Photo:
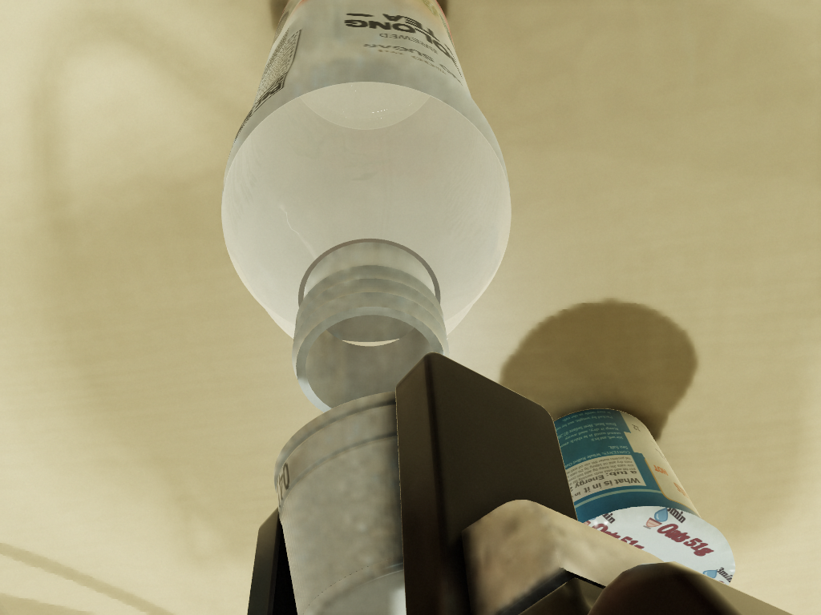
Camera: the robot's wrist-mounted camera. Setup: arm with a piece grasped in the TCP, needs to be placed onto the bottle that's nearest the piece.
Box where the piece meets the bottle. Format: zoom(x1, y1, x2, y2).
zoom(250, 195, 670, 615)
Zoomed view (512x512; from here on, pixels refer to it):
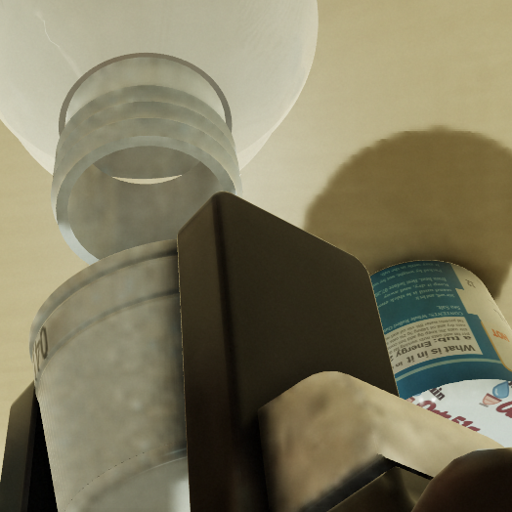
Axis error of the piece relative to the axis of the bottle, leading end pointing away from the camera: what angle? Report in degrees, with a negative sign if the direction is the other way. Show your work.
If it were straight, the piece would be seen about 44° from end-on
It's seen about 57° from end-on
Its back end leans 57 - 44 = 13° away from the camera, so its leading end points toward the camera
Final answer: -13
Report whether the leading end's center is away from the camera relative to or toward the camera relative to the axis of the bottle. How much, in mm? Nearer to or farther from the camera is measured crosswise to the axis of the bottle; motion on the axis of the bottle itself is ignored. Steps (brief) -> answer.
Leading end at (166, 322), bottle at (147, 211)
Gap along the axis ≈ 20.8 mm
Pushed straight on, it lands at (161, 214)
Its miss has a component of 3.7 px away from the camera
Scale that way ≈ 5.77 px/mm
Offset = 3.7 / 5.77 = 0.6 mm
Final answer: away, 0.6 mm
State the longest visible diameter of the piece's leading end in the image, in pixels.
274 px
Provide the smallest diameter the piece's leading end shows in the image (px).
150 px
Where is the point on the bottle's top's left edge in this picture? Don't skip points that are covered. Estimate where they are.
(54, 215)
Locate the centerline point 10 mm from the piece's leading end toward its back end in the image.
(182, 397)
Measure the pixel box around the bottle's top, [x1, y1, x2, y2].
[55, 135, 238, 280]
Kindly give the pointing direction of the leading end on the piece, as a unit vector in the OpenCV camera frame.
[-0.20, -0.70, 0.68]
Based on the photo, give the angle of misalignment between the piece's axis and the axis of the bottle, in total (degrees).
15°
